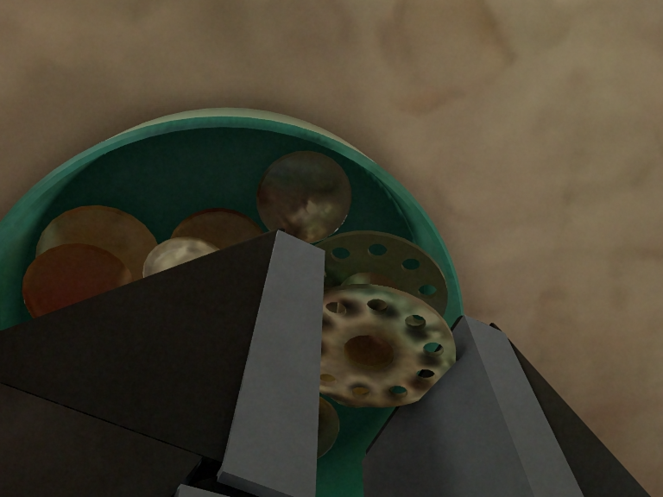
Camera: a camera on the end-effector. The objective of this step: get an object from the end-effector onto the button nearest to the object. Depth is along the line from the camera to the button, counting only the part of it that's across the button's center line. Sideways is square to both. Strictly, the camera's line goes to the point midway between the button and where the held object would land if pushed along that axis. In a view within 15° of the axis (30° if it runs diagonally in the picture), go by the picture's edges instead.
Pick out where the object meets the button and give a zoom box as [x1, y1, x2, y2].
[170, 20, 560, 410]
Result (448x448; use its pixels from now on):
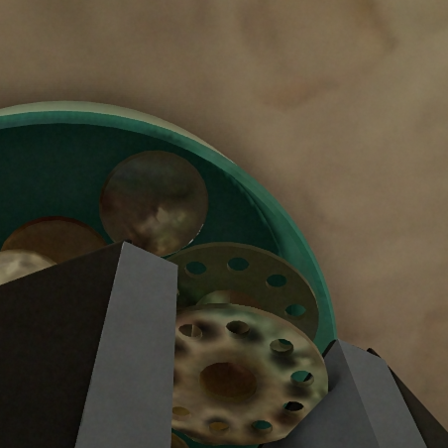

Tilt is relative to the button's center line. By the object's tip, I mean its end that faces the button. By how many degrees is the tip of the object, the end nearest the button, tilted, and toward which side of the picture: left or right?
21° to the right

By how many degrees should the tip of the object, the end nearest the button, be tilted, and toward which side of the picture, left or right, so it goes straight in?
21° to the left

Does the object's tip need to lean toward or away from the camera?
It needs to lean away from the camera.

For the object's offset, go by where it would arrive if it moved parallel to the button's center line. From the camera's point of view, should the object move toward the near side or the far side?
Toward the near side.

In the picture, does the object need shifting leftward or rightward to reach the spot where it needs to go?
It needs shifting leftward.

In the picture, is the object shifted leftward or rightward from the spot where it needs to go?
It's shifted rightward.

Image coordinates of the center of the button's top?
(155, 207)

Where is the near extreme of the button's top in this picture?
(129, 157)

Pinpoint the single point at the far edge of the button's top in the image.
(178, 253)

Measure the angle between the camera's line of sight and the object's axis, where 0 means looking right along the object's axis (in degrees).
41°

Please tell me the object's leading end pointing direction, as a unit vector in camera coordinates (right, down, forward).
[0.11, -0.60, 0.79]

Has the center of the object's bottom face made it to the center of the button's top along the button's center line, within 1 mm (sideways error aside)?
No

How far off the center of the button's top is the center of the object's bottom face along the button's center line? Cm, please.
3.35 cm

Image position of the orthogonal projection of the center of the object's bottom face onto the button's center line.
(190, 283)

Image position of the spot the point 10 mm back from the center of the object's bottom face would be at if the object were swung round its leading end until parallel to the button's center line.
(251, 352)

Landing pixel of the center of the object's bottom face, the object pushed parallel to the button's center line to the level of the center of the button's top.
(183, 229)
